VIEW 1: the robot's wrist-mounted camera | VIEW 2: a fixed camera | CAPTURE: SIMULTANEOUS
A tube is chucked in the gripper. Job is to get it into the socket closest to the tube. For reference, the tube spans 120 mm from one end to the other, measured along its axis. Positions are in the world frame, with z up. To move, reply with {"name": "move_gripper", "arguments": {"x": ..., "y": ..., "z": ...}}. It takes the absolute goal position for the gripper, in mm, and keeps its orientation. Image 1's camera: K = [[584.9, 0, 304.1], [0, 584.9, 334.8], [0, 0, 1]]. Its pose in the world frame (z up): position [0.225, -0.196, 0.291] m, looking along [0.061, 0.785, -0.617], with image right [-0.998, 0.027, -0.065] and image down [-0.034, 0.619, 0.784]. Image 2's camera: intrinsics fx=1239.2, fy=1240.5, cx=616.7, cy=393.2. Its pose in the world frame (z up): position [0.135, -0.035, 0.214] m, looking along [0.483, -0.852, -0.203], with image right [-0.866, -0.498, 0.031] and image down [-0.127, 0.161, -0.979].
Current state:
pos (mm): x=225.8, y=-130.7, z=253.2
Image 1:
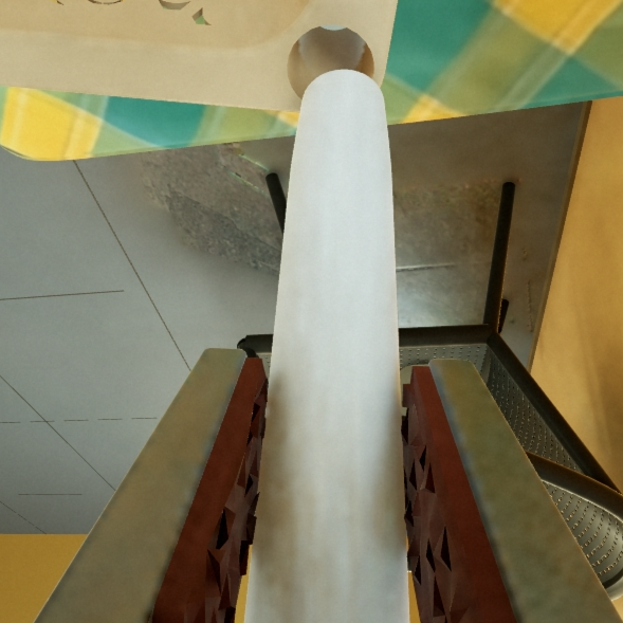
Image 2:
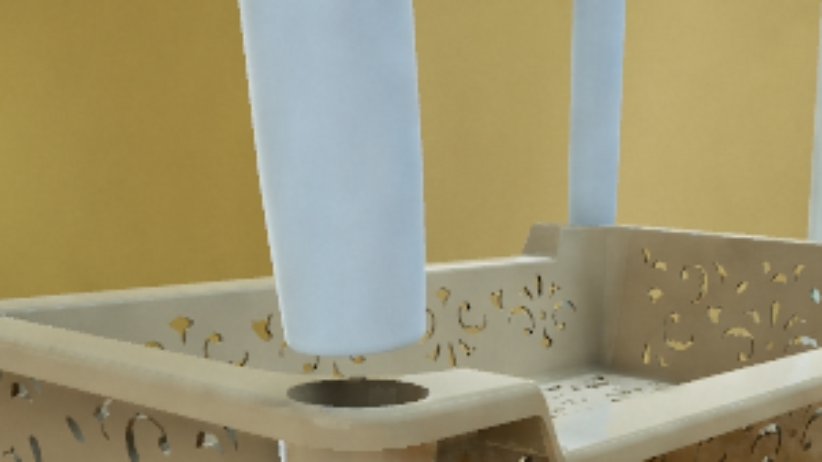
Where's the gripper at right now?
x=225.8, y=-130.7, z=253.2
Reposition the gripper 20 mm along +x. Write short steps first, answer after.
Now at x=225.8, y=-130.7, z=253.2
Move by x=20.0, y=0.0, z=0.0
x: 225.8 + 20.0 = 245.8
y: -130.7 + 0.0 = -130.7
z: 253.2 + 0.0 = 253.2
Answer: {"name": "move_gripper", "arguments": {"x": 245.8, "y": -130.7, "z": 253.2}}
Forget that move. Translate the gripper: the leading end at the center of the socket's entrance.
{"name": "move_gripper", "arguments": {"x": 228.4, "y": -133.8, "z": 246.2}}
